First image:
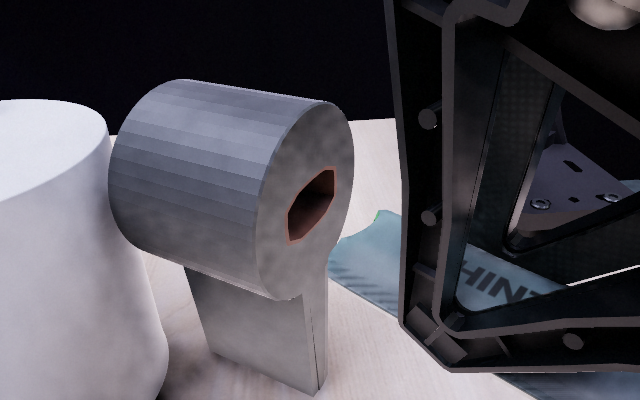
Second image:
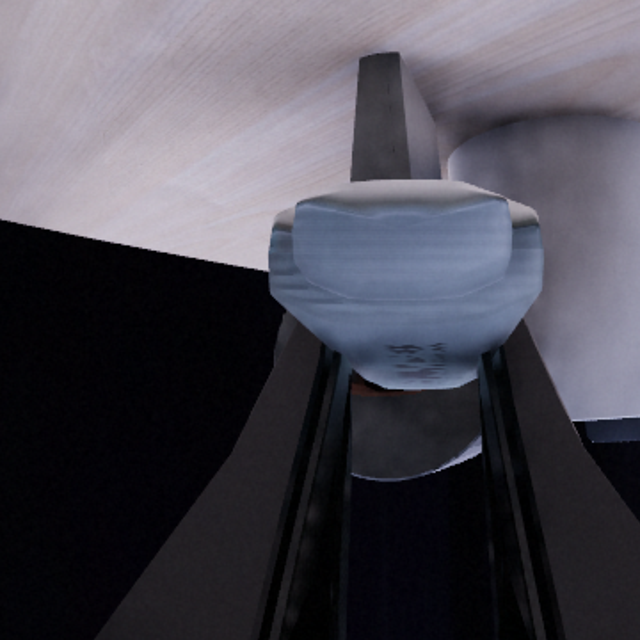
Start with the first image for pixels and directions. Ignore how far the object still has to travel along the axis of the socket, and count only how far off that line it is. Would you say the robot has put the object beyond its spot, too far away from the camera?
No

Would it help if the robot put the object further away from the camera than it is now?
Yes

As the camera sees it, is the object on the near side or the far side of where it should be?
the near side

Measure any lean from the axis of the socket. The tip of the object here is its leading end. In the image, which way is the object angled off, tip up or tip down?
Tip up

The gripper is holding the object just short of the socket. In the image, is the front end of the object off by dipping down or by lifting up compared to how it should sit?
up

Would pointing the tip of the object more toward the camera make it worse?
No

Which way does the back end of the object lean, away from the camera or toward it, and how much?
Toward the camera, 8 degrees.

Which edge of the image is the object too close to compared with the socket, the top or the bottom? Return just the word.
bottom

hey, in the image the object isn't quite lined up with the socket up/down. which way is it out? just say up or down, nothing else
down
